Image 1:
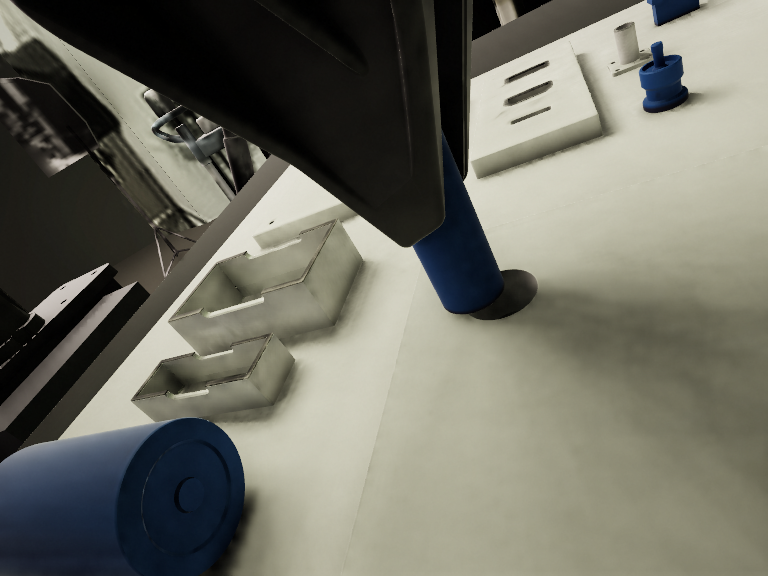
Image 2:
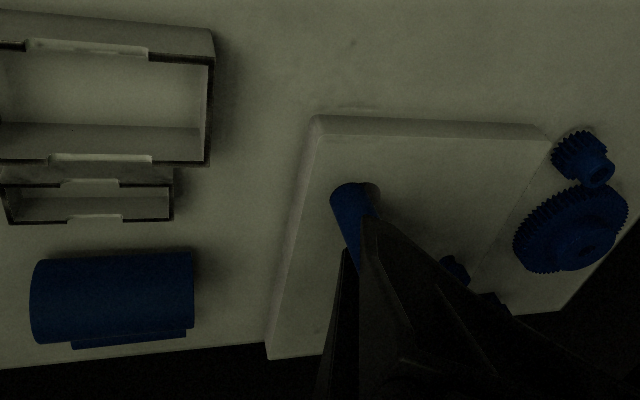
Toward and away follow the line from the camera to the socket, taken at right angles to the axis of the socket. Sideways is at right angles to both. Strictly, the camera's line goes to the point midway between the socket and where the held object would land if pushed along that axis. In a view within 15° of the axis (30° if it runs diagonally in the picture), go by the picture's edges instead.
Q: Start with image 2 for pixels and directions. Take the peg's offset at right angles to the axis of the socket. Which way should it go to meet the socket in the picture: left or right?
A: Right

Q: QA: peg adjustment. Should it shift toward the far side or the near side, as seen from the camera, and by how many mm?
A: Far side, 4.8 mm

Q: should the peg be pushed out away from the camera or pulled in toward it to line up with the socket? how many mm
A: pushed out away from the camera, 4.8 mm
